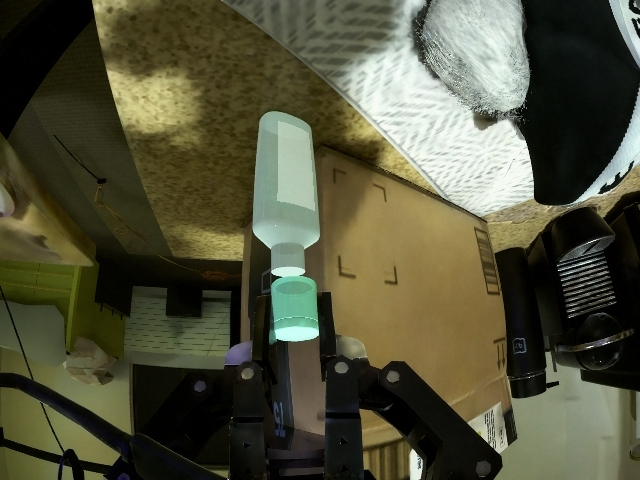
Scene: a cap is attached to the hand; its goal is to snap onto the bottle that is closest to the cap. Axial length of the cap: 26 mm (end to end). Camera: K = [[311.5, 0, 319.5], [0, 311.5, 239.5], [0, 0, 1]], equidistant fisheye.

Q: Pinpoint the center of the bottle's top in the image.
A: [288, 272]
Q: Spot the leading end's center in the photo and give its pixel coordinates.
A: [293, 285]
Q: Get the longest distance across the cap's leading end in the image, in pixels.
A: 45 px
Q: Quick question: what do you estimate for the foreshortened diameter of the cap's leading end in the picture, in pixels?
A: 20 px
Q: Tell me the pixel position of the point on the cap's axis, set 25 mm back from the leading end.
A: [295, 333]
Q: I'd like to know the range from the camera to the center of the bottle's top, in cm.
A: 16.1 cm
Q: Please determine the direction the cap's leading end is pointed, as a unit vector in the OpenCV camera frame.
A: [-0.08, -0.82, 0.57]
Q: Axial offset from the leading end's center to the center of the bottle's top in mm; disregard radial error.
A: 8.4 mm
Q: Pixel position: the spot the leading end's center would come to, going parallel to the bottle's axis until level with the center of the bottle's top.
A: [293, 269]
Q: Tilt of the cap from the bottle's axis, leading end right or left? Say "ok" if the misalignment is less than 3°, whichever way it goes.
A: ok
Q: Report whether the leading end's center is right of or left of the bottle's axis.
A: Right
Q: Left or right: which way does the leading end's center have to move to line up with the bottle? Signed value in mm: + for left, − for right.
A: 2.5
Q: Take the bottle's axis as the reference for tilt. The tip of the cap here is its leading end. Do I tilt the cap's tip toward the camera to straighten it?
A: Yes.
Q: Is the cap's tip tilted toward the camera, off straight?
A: No.
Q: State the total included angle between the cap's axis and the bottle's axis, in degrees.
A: 12°
